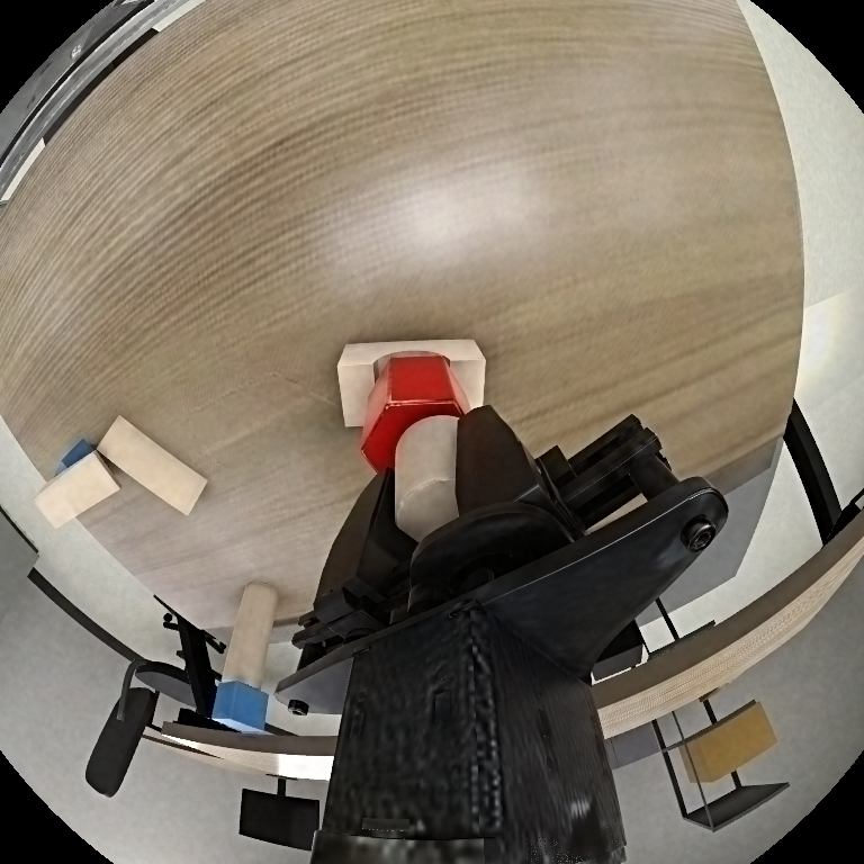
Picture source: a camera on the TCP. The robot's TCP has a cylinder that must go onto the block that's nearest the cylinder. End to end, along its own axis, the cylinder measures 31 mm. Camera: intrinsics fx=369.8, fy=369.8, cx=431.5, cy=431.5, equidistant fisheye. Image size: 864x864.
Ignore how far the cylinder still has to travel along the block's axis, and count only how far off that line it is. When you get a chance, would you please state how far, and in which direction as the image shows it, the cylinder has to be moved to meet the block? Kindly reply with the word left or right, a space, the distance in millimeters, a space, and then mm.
left 5.8 mm
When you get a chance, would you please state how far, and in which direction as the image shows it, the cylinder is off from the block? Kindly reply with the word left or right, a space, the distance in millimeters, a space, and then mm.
right 5.8 mm
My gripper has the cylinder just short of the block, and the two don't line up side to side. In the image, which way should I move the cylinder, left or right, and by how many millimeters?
Left, 5.8 mm
